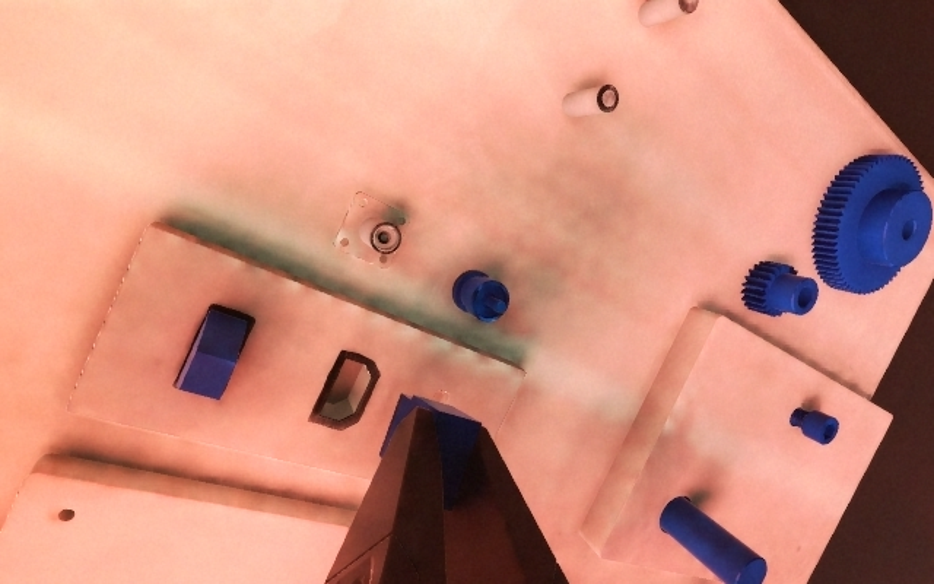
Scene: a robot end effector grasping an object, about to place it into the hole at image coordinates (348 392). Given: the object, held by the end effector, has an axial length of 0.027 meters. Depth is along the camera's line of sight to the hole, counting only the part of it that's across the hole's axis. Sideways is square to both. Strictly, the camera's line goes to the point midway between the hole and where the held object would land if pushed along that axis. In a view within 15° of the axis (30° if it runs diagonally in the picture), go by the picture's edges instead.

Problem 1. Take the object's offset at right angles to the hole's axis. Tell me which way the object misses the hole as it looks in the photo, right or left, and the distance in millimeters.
Right, 9 millimeters
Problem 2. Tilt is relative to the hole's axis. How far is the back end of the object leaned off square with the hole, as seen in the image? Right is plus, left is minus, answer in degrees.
8°
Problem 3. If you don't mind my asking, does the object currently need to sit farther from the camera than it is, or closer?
closer
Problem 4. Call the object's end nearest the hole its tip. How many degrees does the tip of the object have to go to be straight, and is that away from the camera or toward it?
7°, toward the camera
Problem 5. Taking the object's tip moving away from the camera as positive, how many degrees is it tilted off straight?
7°
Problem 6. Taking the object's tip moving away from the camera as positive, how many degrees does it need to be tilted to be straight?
-7°
